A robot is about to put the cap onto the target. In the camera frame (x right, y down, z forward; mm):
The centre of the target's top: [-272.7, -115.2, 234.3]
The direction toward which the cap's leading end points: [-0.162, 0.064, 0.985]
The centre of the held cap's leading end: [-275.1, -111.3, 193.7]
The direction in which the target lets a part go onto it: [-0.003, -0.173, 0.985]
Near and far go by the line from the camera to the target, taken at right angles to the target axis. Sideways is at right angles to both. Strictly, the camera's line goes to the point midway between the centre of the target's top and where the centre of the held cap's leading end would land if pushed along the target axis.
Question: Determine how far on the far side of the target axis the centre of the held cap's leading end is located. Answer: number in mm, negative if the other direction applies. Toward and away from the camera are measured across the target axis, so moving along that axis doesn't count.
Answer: +3
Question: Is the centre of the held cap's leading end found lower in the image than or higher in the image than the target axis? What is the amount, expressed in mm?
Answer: 2 mm higher
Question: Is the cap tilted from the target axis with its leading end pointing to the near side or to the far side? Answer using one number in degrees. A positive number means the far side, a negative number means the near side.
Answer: +6
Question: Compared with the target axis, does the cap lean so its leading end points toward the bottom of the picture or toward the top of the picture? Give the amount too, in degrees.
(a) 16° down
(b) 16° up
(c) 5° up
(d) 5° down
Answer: a
